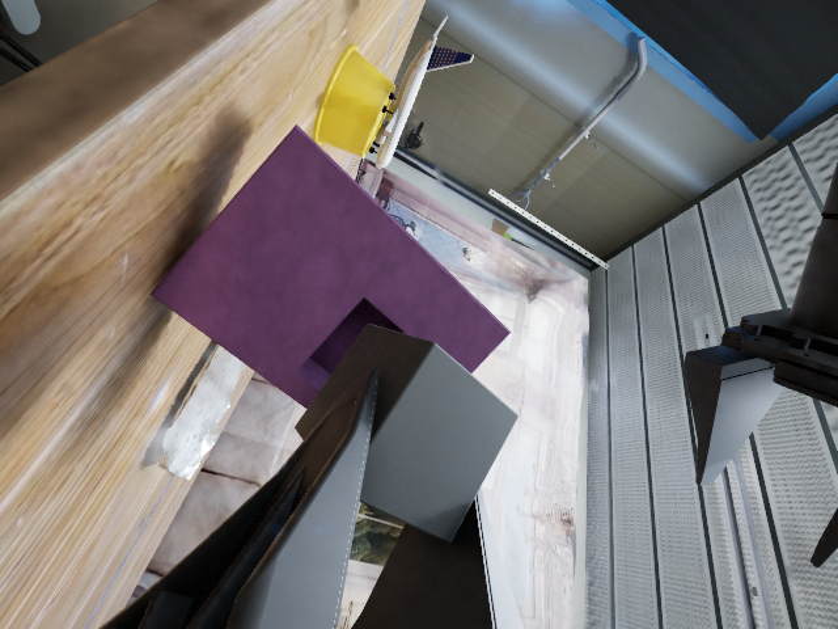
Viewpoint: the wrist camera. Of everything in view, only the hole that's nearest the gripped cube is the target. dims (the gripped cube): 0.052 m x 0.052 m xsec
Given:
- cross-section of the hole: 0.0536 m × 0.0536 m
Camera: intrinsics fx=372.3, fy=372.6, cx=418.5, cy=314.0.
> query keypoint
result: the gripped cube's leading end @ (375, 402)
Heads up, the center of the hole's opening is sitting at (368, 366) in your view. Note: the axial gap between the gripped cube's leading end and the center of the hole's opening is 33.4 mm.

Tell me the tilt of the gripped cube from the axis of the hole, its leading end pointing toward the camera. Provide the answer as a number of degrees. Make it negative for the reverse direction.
-5

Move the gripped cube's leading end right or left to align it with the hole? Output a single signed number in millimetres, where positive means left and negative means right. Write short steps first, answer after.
Leading end at (375, 402), hole at (368, 366)
Gap along the axis ≈ 33.4 mm
Pushed straight in, it lands at (373, 374)
Its miss has a component of 5.2 px right
Scale that way ≈ 1.88 px/mm
Offset = 5.2 / 1.88 = 2.8 mm
So: 2.8

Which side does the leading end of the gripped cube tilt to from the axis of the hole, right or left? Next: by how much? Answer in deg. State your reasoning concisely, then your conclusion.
Leading end at (375, 402)
50 mm back along its center line: (439, 445)
If it were straight, that would be at (381, 470)
The difference has a component of 60.8 px right
At about 3.02 px/mm, that's 60.8 / 3.02 = 20.1 mm
Its tail end leans asin(20.1 / 50) = 24° that way, so its leading end points left
So: 24° left

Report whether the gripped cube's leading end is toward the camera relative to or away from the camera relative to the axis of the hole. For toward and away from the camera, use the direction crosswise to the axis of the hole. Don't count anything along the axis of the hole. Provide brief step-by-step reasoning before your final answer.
Leading end at (375, 402), hole at (368, 366)
Gap along the axis ≈ 33.4 mm
Pushed straight in, it lands at (373, 374)
Its miss has a component of 8.0 px away from the camera
Scale that way ≈ 1.76 px/mm
Offset = 8.0 / 1.76 = 4.5 mm
So: Away

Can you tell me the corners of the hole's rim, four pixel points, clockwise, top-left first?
(363, 297), (437, 361), (372, 431), (295, 372)

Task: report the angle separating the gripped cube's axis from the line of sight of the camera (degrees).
32

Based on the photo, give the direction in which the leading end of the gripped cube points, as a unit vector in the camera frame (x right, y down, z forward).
[-0.53, -0.10, 0.84]
